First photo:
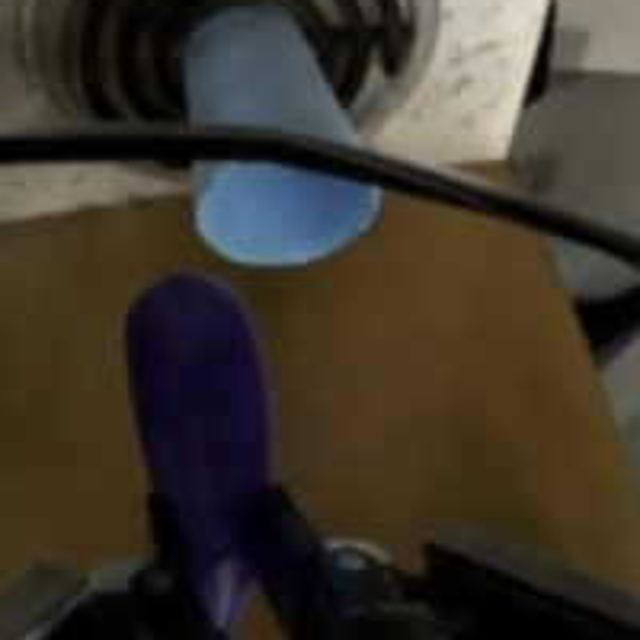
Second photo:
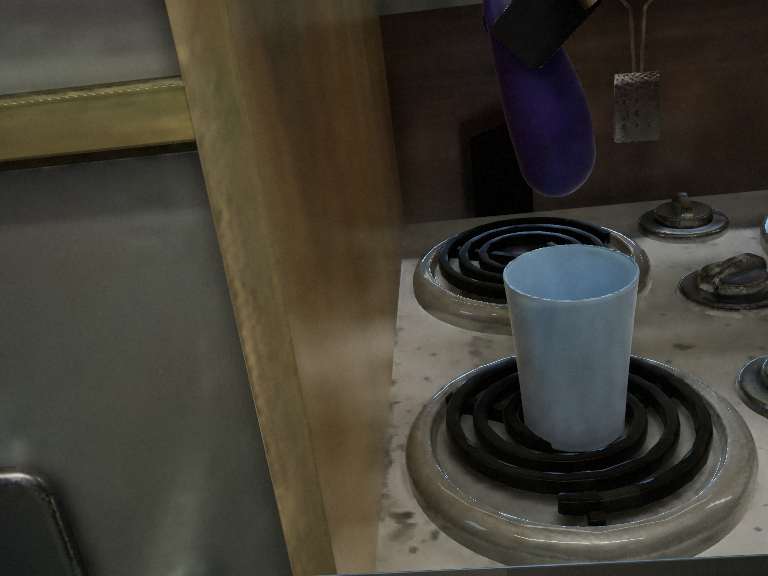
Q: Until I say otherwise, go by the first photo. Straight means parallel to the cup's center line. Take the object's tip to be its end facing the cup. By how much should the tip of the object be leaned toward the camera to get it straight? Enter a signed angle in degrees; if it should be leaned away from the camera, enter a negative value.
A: -13.7°
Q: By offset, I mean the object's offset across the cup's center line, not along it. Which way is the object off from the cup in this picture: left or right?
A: left
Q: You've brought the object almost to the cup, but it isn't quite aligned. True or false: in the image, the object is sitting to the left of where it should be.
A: True
